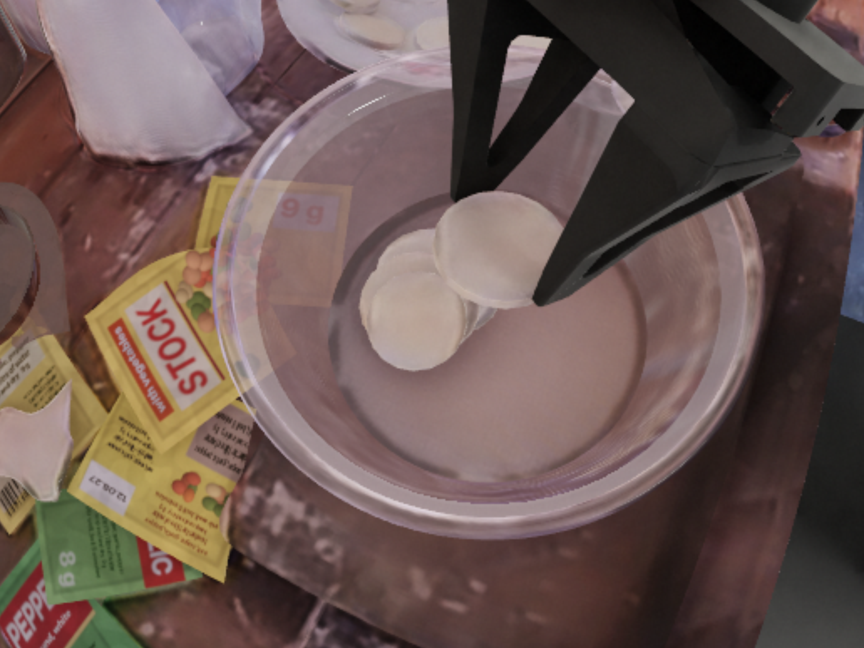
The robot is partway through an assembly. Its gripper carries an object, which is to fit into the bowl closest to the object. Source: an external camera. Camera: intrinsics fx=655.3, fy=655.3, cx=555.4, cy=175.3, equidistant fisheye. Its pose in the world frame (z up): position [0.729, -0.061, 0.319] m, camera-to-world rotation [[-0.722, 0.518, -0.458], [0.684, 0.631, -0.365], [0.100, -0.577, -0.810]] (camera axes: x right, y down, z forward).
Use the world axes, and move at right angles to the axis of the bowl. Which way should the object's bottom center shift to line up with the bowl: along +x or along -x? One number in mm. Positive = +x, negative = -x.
-2.1
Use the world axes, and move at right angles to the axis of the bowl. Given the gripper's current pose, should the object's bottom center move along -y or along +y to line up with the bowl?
-y
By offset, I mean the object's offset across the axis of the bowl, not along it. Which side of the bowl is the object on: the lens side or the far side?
the lens side
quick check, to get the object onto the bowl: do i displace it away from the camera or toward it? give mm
away from the camera, 6.8 mm
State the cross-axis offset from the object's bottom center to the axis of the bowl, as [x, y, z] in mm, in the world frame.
[-2.1, -7.3, 0.0]
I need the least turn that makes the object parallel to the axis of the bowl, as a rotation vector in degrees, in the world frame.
[1, 9, 0]
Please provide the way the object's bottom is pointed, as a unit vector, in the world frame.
[0.16, -0.01, -0.99]
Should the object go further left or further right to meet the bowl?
left
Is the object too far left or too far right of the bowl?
right
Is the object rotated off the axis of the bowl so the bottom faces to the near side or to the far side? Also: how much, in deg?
Near side, 6°
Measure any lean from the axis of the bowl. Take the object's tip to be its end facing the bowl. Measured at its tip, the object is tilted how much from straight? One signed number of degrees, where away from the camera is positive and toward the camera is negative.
-6°
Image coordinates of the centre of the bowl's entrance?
(489, 240)
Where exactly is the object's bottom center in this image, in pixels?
(500, 252)
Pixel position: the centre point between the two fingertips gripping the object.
(506, 247)
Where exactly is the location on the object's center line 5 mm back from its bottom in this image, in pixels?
(502, 242)
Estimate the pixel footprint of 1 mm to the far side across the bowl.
2.8
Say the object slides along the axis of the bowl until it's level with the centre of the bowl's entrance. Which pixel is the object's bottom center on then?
(499, 260)
